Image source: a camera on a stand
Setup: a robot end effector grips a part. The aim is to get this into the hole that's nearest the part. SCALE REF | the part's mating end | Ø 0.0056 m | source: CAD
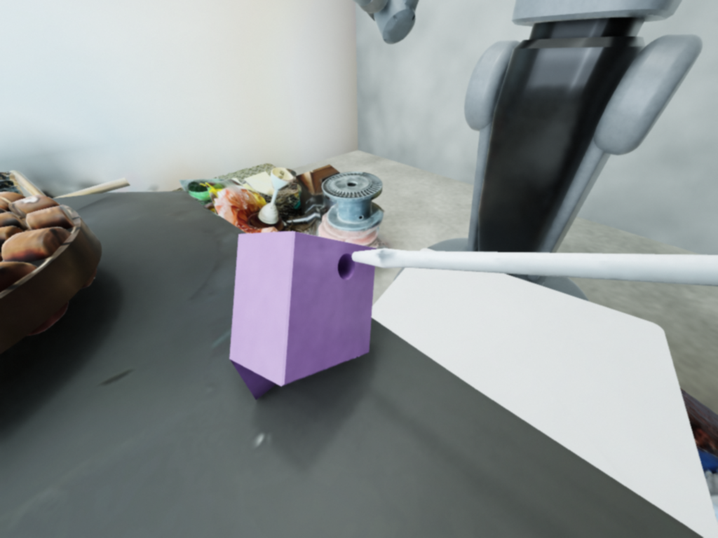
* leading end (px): [354, 256]
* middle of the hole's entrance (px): [346, 266]
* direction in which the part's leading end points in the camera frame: [-0.76, -0.05, 0.65]
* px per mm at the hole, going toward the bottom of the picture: 3.1
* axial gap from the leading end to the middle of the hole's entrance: 4.1 mm
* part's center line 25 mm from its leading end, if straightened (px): [433, 259]
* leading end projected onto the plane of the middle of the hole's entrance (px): [344, 256]
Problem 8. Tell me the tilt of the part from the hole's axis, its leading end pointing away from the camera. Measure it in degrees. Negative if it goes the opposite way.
4
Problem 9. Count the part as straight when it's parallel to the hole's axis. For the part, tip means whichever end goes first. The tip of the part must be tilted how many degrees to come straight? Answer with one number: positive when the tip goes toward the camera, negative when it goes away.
+4°
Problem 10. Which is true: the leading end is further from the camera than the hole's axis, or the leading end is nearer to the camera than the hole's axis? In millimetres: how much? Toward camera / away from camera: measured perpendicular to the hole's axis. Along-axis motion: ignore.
nearer, 1.2 mm
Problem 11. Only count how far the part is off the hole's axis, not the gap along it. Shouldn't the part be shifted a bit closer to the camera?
No
